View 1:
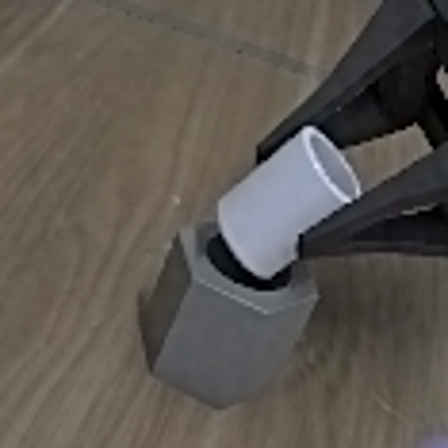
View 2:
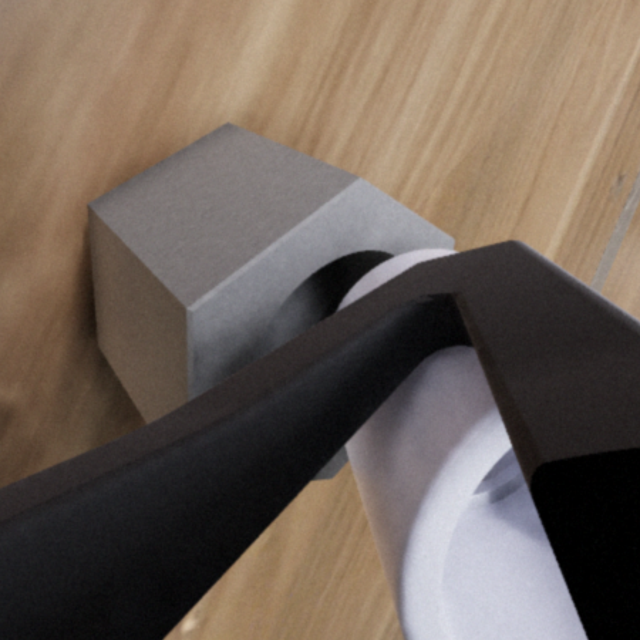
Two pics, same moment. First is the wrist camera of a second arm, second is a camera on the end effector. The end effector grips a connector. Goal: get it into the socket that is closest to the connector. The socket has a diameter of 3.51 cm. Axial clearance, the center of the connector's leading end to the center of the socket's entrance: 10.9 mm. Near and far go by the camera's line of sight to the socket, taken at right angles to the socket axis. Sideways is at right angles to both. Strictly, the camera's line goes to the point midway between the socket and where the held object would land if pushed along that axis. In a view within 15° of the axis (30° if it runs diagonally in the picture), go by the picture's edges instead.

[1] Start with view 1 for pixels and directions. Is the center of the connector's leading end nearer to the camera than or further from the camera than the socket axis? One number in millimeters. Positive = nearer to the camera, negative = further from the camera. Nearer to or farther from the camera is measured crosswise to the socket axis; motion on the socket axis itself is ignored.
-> 6.6

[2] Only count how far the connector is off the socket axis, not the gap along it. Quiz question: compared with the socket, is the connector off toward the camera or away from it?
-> Toward it

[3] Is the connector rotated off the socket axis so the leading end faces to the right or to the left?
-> Left

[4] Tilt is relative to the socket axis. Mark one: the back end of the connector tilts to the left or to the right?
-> right
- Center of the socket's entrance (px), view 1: (248,261)
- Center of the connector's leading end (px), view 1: (243,239)
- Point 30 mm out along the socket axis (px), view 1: (278,189)
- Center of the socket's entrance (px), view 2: (346,346)
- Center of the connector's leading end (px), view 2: (423,344)
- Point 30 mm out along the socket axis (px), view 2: (483,453)
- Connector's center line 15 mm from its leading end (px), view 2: (459,388)
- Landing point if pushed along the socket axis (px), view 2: (380,315)
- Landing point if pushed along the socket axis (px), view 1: (233,264)

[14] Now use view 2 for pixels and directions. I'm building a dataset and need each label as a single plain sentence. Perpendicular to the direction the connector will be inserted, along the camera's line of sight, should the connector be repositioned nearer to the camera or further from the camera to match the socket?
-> It should be repositioned nearer to the camera.
